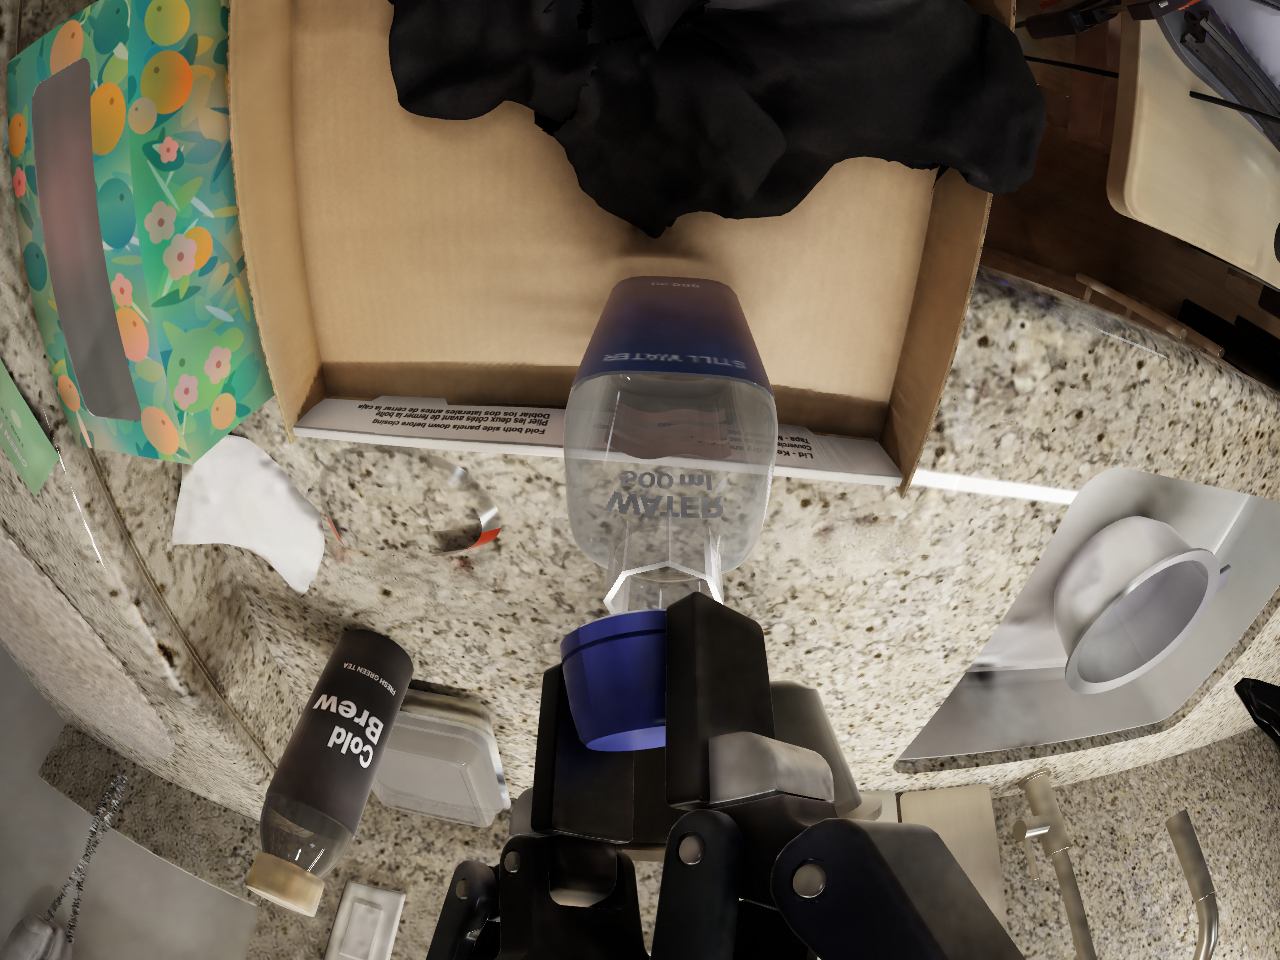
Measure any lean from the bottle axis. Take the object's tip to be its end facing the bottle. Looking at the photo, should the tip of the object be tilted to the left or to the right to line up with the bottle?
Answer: To the right.
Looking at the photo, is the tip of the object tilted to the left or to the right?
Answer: To the left.
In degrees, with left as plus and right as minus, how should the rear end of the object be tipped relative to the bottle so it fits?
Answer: +10.7°
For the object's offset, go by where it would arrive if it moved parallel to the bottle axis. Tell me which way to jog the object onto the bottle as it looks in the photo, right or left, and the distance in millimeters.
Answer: Right, 5.6 millimeters
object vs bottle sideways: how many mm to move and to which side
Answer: 5.6 mm, right
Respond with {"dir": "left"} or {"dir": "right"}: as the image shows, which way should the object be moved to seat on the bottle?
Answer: {"dir": "right"}
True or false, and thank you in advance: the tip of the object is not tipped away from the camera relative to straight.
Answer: True
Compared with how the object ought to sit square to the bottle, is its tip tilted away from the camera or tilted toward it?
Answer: Toward it
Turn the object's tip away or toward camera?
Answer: away
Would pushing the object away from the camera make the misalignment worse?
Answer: Yes
